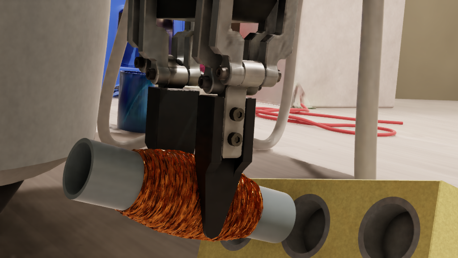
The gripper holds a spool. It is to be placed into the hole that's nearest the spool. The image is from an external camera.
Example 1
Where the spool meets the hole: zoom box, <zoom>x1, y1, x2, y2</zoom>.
<zoom>160, 18, 400, 258</zoom>
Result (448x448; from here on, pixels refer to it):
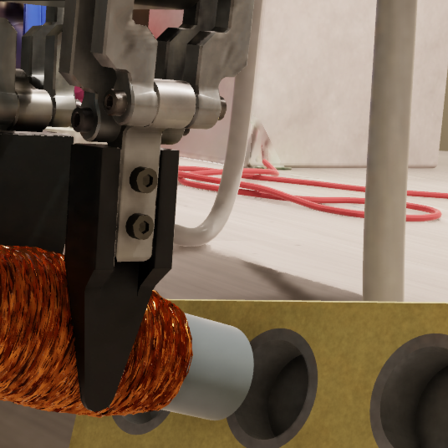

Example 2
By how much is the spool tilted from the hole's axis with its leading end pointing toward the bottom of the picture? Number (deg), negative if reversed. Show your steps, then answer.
Leading end at (220, 372)
50 mm back along its center line: (65, 334)
If it were straight, that would be at (70, 322)
The difference has a component of 13.7 px toward the bottom of the picture
At about 4.25 px/mm, that's 13.7 / 4.25 = 3.2 mm
Its back end leans asin(3.2 / 50) = 4° that way, so its leading end points toward the top of the picture
Answer: -4
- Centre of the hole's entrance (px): (269, 389)
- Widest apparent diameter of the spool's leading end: 96 px
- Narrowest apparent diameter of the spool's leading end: 64 px
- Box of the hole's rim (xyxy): [233, 339, 308, 439]
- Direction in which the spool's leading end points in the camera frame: [0.77, 0.25, 0.58]
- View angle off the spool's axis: 49°
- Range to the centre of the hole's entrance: 36.1 cm
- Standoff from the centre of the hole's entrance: 18.2 mm
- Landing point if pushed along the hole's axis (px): (268, 388)
